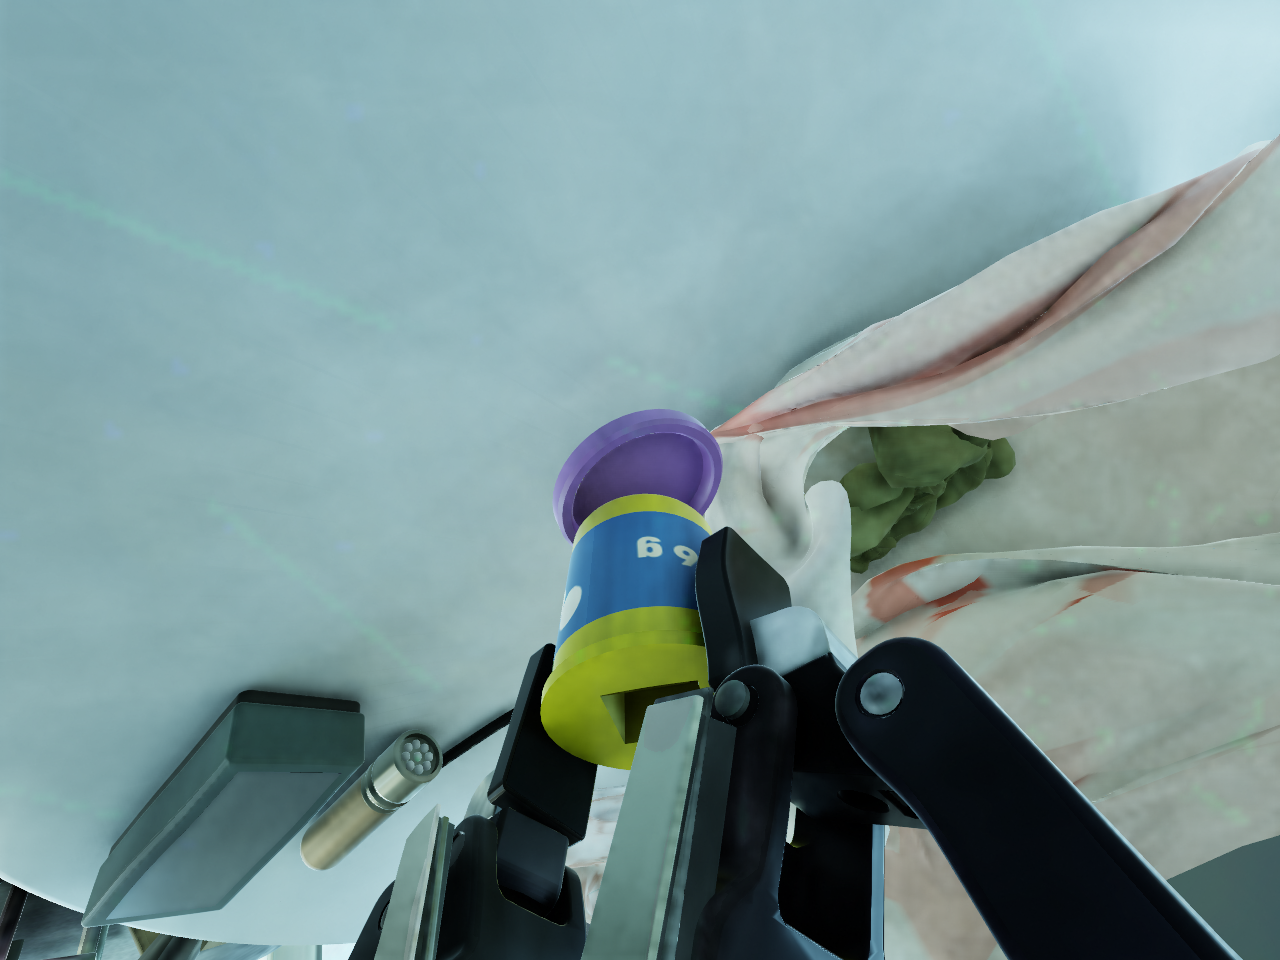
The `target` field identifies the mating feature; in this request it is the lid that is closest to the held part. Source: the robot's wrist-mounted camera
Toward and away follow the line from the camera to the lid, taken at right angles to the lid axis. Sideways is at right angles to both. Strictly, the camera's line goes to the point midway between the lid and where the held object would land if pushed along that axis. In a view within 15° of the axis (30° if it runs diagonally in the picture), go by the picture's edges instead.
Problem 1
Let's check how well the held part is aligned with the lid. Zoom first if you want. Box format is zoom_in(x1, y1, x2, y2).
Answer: zoom_in(440, 330, 890, 780)
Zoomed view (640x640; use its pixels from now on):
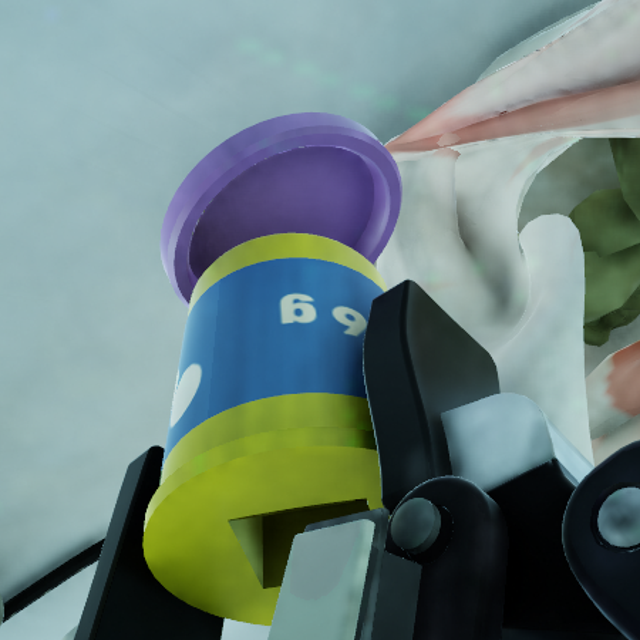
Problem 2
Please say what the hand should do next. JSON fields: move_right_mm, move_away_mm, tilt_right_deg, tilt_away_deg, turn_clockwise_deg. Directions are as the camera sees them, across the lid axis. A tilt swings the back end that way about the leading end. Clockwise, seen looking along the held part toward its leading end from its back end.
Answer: {"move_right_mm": 7.2, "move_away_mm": -1.9, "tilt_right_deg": 18, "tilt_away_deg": 12, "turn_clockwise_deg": 0}
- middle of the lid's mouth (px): (292, 238)
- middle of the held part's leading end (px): (289, 308)
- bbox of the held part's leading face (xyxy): [189, 229, 388, 375]
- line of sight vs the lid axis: 48°
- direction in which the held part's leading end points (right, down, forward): [-0.03, -0.61, 0.79]
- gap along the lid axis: 13.2 mm
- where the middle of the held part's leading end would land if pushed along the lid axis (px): (264, 262)
